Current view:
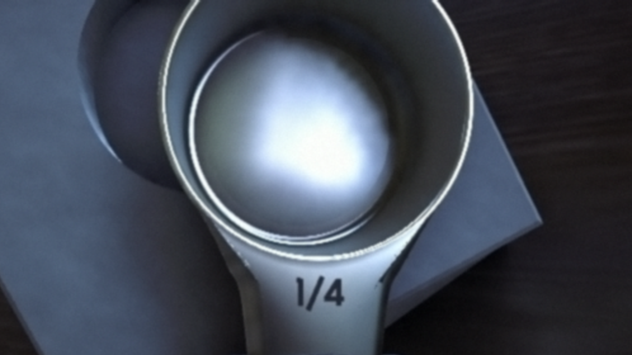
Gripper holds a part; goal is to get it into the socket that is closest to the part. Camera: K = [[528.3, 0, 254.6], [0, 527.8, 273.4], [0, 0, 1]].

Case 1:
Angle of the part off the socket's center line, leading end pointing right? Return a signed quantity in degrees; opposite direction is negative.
-1
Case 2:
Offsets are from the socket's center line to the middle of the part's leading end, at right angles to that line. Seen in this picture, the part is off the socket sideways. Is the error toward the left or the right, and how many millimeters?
Toward the right, 25.0 mm
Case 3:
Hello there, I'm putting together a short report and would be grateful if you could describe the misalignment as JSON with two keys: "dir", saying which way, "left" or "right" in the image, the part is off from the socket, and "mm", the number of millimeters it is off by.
{"dir": "right", "mm": 25.0}
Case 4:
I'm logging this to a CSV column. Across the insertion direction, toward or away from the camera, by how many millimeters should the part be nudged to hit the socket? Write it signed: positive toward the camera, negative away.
-9.4
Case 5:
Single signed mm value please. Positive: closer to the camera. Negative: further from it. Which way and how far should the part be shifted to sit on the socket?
-9.4
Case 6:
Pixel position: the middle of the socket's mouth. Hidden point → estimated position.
(202, 70)
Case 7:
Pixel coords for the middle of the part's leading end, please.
(297, 133)
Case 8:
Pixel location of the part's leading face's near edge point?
(271, 246)
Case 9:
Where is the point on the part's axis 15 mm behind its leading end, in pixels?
(309, 118)
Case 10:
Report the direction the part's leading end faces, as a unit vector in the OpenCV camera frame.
[-0.08, -0.05, 1.00]
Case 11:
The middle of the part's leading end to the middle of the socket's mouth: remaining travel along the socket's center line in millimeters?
2.3 mm
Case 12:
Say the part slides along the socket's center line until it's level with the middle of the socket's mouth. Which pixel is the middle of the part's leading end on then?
(296, 135)
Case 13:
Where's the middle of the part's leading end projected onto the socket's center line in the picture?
(202, 67)
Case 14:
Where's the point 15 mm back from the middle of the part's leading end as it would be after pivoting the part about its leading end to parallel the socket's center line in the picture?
(309, 117)
